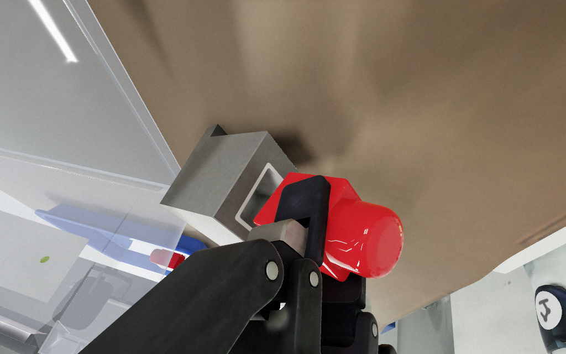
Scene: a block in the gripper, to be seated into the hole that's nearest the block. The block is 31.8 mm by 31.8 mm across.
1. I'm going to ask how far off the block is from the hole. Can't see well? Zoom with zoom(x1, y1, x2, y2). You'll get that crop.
zoom(140, 0, 460, 320)
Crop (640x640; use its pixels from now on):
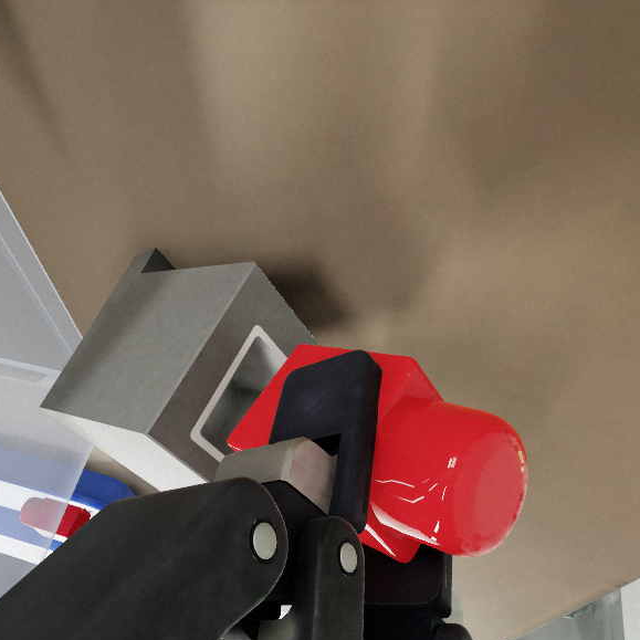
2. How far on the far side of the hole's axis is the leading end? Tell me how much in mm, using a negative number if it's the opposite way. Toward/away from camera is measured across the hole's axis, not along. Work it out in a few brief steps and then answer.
Leading end at (299, 427), hole at (262, 414)
Gap along the axis ≈ 17.7 mm
Pushed straight in, it lands at (252, 419)
Its miss has a component of 9.2 px towards the camera
Scale that way ≈ 2.49 px/mm
Offset = 9.2 / 2.49 = 3.7 mm
Final answer: -3.7
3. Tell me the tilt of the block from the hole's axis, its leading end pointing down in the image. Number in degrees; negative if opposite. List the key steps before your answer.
Leading end at (299, 427)
50 mm back along its center line: (465, 481)
If it were straight, that would be at (489, 462)
The difference has a component of 22.2 px down in the image
At about 5.29 px/mm, that's 22.2 / 5.29 = 4.2 mm
Its tail end leans asin(4.2 / 50) = 5° that way, so its leading end points up in the image
Final answer: -5
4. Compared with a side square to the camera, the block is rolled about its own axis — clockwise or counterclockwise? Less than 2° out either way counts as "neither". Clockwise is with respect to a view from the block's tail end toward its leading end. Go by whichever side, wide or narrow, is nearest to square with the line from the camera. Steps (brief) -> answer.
Across its leading end, its midline runs from (263, 478) to (332, 380)
Square to the camera, that would run from (280, 487) to (317, 369)
So it's rolled about 23° clockwise
Final answer: clockwise
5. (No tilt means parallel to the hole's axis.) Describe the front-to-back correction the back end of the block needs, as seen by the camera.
Leaning away from the camera
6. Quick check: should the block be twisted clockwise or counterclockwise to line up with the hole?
counterclockwise
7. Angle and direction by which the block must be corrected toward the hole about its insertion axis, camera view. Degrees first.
3° counterclockwise
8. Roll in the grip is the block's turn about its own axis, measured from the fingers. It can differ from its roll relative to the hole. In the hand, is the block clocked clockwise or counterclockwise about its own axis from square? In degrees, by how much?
clockwise, 2°
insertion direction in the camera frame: [-0.73, -0.04, 0.68]
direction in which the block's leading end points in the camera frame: [-0.60, -0.09, 0.80]
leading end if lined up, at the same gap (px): (309, 422)
